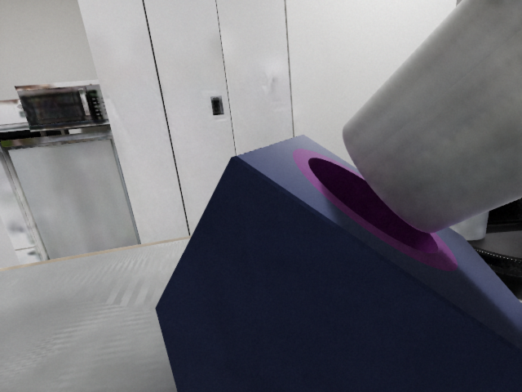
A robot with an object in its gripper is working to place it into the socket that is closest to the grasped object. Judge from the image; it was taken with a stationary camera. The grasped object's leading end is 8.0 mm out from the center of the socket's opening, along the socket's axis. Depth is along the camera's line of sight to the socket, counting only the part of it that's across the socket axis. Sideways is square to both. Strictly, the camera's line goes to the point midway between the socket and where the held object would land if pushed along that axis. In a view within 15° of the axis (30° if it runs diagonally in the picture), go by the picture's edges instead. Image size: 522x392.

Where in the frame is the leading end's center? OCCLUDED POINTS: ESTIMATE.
[387, 175]
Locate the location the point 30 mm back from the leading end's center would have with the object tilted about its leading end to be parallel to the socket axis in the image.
[475, 70]
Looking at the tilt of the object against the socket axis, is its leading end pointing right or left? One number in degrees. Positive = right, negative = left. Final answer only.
-16
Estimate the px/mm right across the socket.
3.6
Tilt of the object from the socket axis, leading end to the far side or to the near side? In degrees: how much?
Far side, 8 degrees
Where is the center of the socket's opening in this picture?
[369, 198]
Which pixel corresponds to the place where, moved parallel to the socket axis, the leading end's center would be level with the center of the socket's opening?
[368, 197]
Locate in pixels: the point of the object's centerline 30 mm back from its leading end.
[512, 89]
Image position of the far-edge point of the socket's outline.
[377, 188]
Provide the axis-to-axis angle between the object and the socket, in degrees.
18 degrees
